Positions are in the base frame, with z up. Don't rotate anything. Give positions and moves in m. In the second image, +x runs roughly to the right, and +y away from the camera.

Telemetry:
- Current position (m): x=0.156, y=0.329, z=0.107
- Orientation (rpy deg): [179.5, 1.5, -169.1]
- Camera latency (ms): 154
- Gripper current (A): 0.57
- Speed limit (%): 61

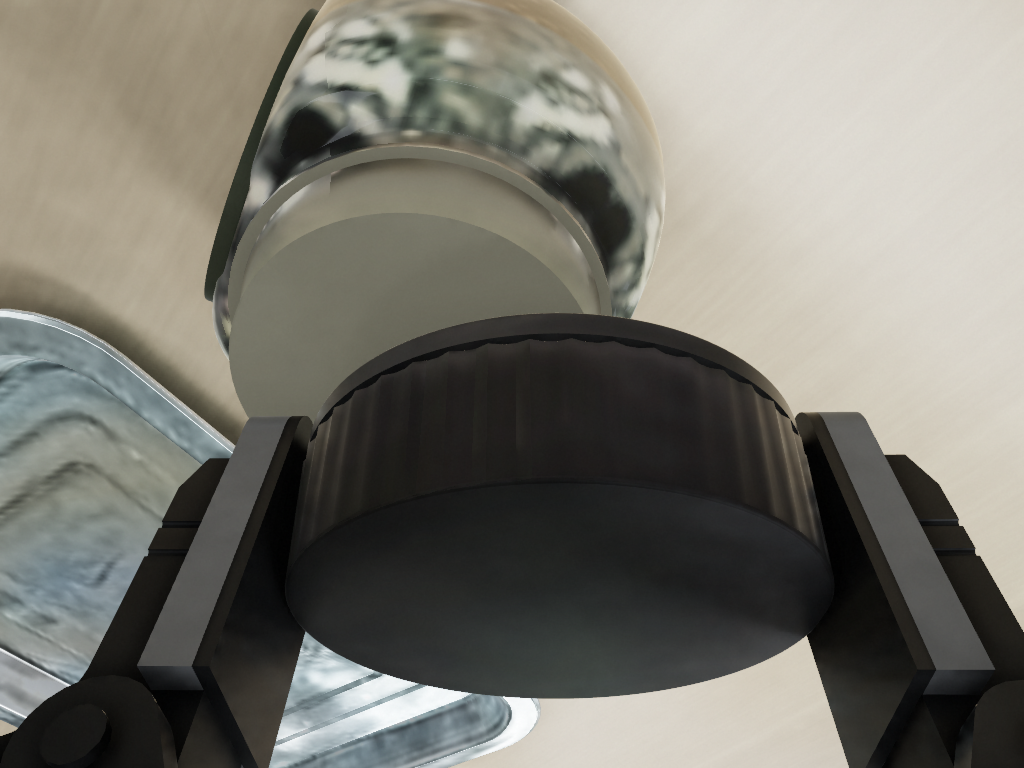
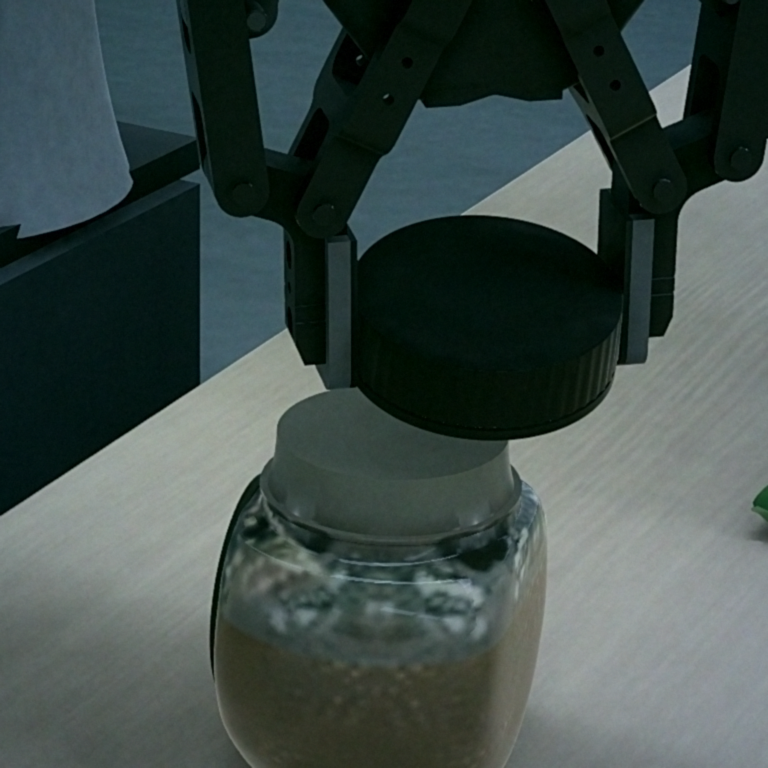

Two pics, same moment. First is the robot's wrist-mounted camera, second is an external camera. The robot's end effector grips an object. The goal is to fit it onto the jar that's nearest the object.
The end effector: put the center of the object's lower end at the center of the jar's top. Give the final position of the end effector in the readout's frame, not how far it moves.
x=0.136, y=0.328, z=0.089
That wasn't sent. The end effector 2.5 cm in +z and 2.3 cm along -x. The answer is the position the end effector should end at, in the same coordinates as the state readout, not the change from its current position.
x=0.133, y=0.329, z=0.132
